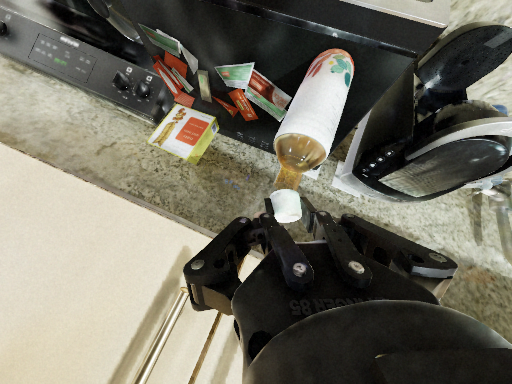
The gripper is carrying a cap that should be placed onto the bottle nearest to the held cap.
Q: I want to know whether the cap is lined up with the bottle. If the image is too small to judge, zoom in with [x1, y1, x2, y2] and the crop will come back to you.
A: [230, 140, 330, 240]
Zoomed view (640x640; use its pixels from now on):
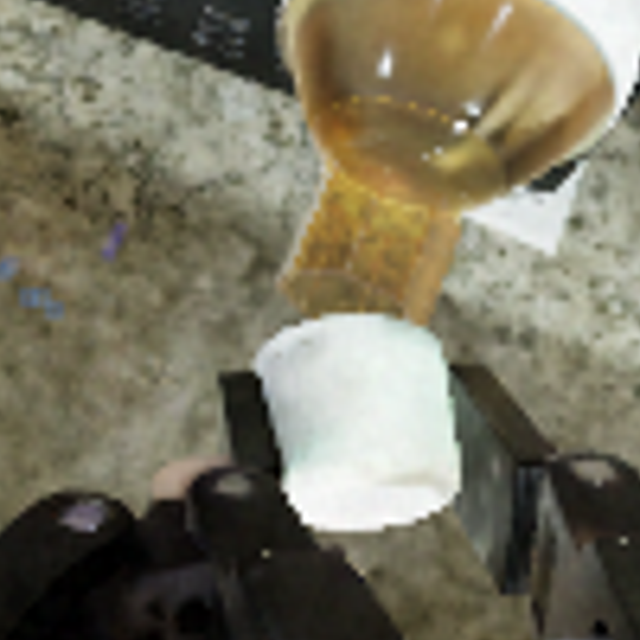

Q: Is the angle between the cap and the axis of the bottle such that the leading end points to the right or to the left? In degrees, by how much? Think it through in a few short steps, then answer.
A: Leading end at [346, 362]
20 mm back along its center line: [355, 470]
If it were straight, that would be at [305, 468]
The difference has a component of 46.6 px to the right
At about 6.26 px/mm, that's 46.6 / 6.26 = 7.4 mm
Its tail end leans asin(7.4 / 20) = 22° that way, so its leading end points to the left
Answer: Left, 22°

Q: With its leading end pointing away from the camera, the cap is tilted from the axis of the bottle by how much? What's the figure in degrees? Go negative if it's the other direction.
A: 12

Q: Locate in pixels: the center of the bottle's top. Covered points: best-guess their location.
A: [347, 308]

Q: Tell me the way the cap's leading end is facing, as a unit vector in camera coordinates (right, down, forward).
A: [0.02, -0.85, 0.52]

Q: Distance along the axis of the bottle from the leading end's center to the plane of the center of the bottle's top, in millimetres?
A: 8.7 mm

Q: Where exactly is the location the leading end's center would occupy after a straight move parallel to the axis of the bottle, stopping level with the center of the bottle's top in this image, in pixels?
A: [362, 318]
